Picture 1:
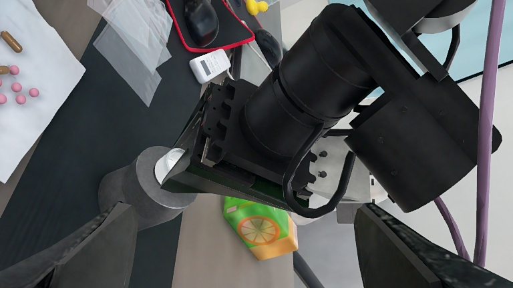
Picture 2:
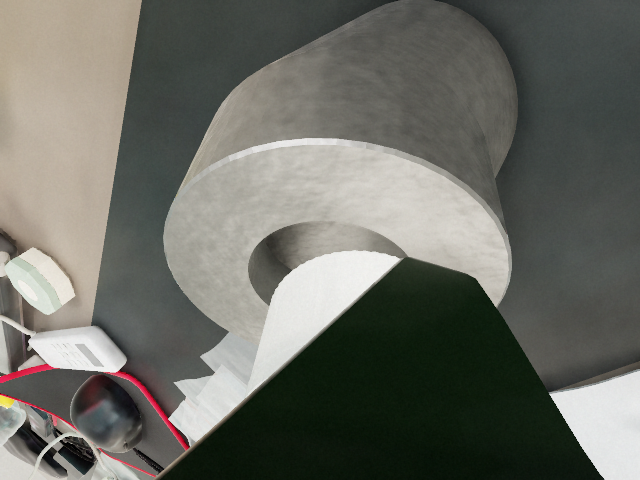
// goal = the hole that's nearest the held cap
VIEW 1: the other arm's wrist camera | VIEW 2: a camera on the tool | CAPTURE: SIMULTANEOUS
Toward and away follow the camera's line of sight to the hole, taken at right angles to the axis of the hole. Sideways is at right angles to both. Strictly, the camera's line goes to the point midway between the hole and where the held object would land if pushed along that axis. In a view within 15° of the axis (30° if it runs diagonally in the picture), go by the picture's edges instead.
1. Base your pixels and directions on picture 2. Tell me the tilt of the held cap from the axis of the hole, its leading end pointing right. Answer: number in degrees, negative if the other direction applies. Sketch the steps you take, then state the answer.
Leading end at (359, 314)
10 mm back along its center line: (357, 364)
If it were straight, that would be at (356, 367)
The difference has a component of 0.5 px right
At about 6.38 px/mm, that's 0.5 / 6.38 = 0.1 mm
Its rear end leans asin(0.1 / 10) = 1° that way, so its leading end points left
Final answer: -1

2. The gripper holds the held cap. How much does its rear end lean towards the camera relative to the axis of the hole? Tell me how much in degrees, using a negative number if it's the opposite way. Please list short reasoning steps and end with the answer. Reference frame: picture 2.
If it were straight, the held cap would be seen about 56° from end-on
It's seen about 50° from end-on
Its rear end leans 56 - 50 = 6° closer to the camera, so its leading end points farther from the camera
Final answer: 6

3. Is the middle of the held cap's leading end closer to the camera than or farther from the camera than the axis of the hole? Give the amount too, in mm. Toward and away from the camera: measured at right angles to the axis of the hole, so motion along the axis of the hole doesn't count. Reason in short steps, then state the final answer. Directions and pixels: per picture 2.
Picture 2: leading end at (359, 314), hole at (331, 282)
Picture 1: leading end at (169, 174), hole at (169, 176)
Let g be the gap along the axis, d the offset away from picture 2's camera, and s the offset to the right in picture 2
s ≈ 5.6 mm
In picture 2 it looks 4.9 mm out along the axis: 0.79 g + 0.61 d - 0.02 s = 4.9
In picture 1 it looks -1.0 mm across the axis (down is positive): -0.78 d - 0.63 s = -1.0
Solving: g = 8.8 mm, d = -3.2 mm
Final answer: Closer, 3.2 mm

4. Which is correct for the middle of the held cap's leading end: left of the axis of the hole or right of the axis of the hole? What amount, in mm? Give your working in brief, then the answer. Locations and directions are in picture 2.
Leading end at (359, 314), hole at (331, 282)
Gap along the axis ≈ 8.8 mm
Pushed straight in, it lands at (362, 274)
Its miss has a component of 29.9 px right
Scale that way ≈ 5.31 px/mm
Offset = 29.9 / 5.31 = 5.6 mm
Final answer: Right, 5.6 mm

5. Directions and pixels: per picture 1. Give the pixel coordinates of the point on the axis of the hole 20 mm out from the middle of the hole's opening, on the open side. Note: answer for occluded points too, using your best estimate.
(180, 165)

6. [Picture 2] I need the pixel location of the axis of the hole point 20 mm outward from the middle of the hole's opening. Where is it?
(320, 380)

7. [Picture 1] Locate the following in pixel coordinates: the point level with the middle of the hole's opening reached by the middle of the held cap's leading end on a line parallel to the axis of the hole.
(164, 178)
